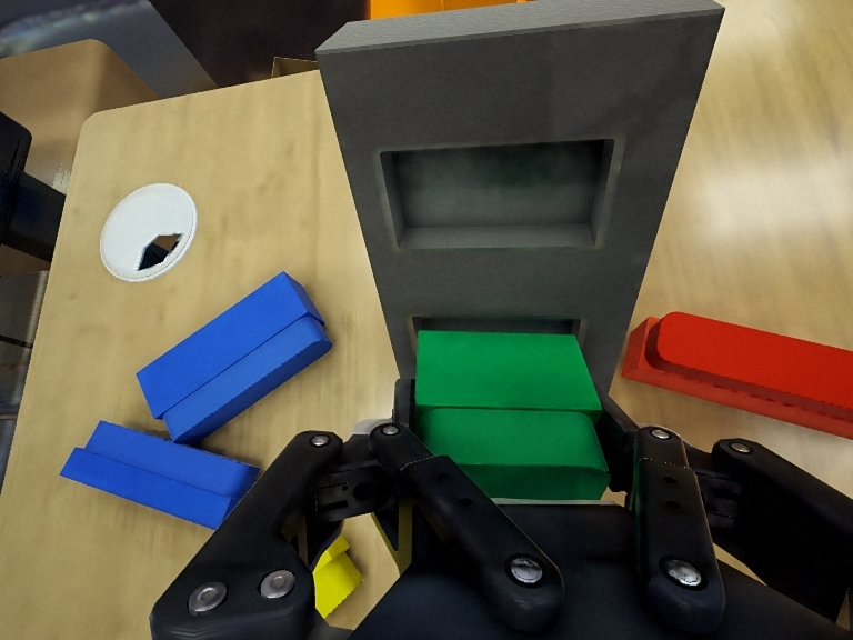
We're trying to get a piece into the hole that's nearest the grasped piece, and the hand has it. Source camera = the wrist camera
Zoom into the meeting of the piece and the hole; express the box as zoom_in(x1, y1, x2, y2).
zoom_in(320, 240, 690, 610)
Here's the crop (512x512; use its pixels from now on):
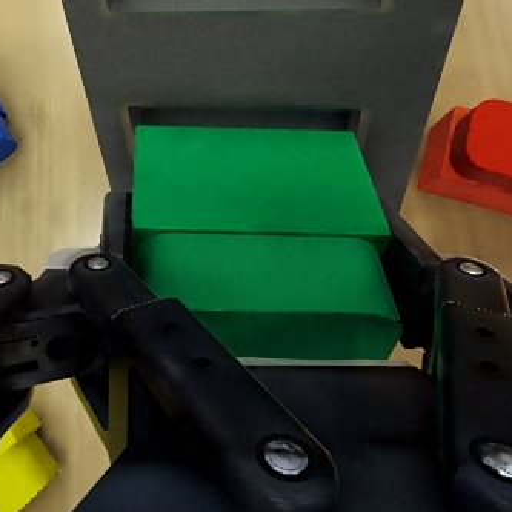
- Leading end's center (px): (238, 166)
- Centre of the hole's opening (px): (240, 147)
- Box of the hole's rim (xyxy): [126, 105, 361, 187]
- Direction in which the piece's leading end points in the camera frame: [0.02, -0.63, 0.77]
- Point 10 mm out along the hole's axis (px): (239, 172)
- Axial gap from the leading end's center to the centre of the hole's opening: 7.1 mm
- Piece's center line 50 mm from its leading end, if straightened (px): (231, 323)
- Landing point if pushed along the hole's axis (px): (239, 148)
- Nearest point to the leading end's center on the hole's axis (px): (239, 165)
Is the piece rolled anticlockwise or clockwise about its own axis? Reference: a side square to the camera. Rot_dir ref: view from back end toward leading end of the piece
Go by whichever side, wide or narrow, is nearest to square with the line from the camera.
Clockwise
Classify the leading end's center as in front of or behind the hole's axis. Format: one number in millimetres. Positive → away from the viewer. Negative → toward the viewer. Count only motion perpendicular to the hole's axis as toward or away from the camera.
0.3
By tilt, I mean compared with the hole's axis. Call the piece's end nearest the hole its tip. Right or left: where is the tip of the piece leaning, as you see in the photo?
left
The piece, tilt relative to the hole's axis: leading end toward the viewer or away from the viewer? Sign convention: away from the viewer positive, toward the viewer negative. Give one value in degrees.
5.8
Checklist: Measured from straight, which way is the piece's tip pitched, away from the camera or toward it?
The tip is pitched 5.8° away from the camera.
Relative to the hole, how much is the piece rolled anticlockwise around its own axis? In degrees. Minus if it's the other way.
-7.6
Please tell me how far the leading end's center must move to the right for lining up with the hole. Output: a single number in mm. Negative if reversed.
0.4
